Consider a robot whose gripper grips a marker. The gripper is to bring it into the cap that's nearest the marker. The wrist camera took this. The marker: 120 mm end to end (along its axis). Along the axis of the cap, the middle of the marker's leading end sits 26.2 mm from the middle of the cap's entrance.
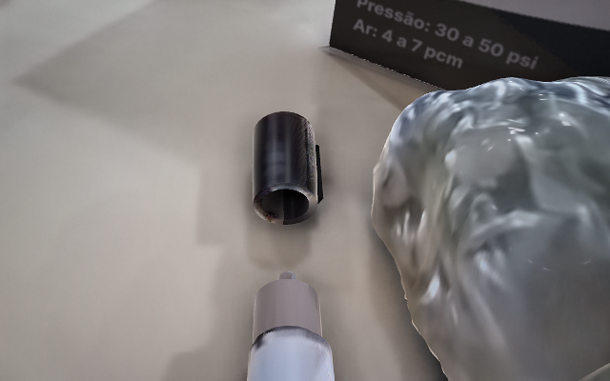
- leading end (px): (287, 274)
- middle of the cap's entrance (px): (285, 204)
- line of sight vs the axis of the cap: 48°
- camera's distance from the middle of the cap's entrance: 16.2 cm
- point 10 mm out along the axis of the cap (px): (285, 231)
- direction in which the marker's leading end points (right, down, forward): [-0.04, -0.59, 0.80]
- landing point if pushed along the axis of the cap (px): (286, 198)
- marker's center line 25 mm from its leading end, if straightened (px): (288, 366)
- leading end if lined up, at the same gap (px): (286, 279)

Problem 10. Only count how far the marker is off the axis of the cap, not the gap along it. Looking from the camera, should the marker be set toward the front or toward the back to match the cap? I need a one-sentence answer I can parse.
It should be set toward the back.

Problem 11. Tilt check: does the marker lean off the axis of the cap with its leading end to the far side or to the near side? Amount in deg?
far side, 10°

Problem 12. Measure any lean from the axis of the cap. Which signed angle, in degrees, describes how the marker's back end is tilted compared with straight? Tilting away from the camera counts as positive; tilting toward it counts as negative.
-10°
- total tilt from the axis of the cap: 10°
